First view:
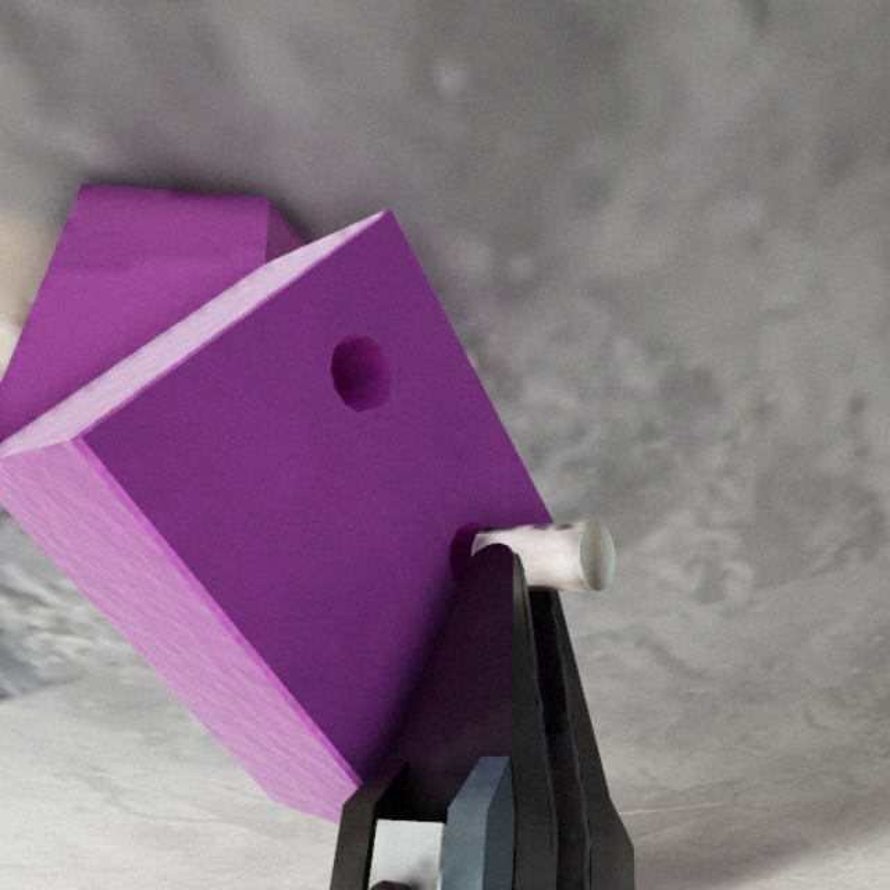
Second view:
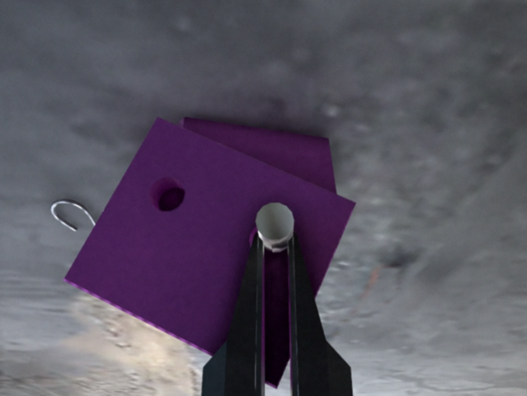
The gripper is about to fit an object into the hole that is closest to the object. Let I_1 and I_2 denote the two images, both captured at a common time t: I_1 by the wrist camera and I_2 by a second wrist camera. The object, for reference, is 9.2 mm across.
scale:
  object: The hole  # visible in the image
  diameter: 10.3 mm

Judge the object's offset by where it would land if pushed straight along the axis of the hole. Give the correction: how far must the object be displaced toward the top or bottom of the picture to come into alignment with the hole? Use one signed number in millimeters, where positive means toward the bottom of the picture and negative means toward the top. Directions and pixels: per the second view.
+0.9 mm
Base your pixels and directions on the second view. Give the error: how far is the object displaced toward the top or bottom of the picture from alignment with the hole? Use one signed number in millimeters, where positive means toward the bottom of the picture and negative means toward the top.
-0.9 mm
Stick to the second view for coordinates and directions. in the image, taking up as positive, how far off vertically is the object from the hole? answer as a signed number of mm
+0.9 mm
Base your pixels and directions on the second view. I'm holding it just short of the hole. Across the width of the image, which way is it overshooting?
To the right.
